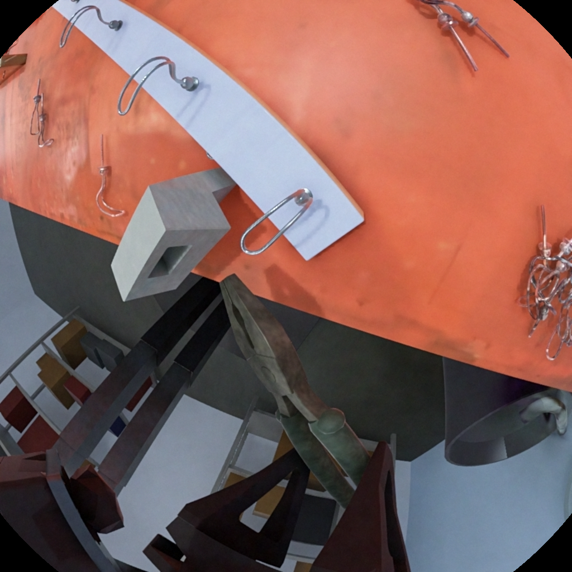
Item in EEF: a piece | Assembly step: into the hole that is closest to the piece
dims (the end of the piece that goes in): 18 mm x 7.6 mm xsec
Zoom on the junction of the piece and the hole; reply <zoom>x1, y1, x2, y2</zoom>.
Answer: <zoom>110, 140, 390, 420</zoom>
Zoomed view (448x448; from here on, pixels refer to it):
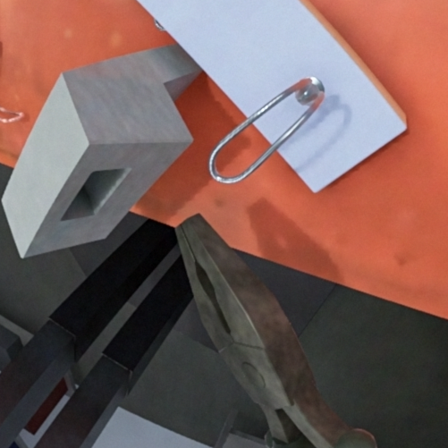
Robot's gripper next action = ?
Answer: Tilt the piece's back end 10° closer to the camera, pivoting on its leading end. Roll it 18° clockwise, as seen from its back end. Shift the piece 18.8 mm left and 6.5 mm closer to the camera. Then guide it straight in.
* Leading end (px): (186, 220)
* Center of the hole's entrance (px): (93, 195)
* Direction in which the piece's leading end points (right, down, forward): [-0.47, -0.88, -0.05]
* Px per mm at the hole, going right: 3.9
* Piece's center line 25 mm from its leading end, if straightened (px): (233, 304)
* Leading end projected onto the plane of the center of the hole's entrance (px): (161, 172)
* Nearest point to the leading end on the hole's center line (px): (117, 248)
